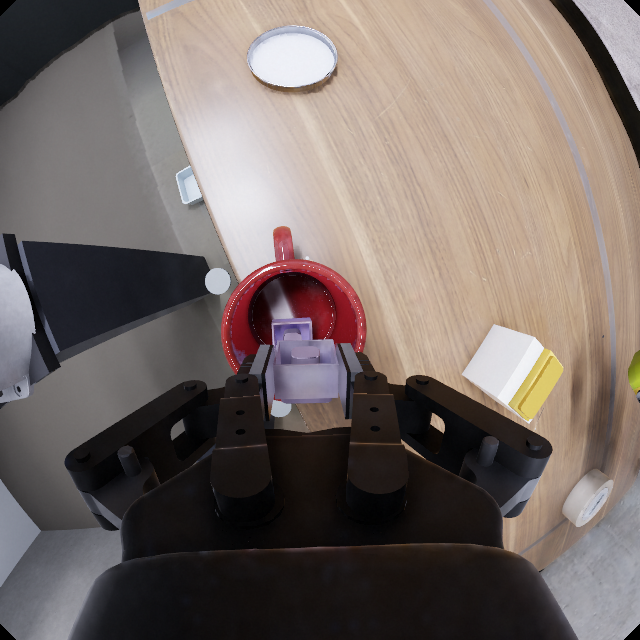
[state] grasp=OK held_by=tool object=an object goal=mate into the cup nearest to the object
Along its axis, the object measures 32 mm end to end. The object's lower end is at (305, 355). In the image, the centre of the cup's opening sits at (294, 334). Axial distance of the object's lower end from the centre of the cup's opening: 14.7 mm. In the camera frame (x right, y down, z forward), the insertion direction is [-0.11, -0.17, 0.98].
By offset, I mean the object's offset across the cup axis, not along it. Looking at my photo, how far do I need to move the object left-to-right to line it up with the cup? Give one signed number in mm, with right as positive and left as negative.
-6 mm
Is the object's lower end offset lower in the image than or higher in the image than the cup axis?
lower
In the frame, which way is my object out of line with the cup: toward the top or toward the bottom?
bottom
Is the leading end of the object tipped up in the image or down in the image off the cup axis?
up
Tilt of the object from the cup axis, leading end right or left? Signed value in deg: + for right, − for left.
3
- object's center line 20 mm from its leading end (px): (305, 371)
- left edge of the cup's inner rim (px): (228, 335)
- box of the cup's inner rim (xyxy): [228, 268, 359, 395]
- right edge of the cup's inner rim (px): (359, 333)
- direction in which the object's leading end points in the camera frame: [-0.05, -0.31, 0.95]
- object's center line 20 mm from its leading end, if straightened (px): (307, 365)
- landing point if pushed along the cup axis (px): (304, 348)
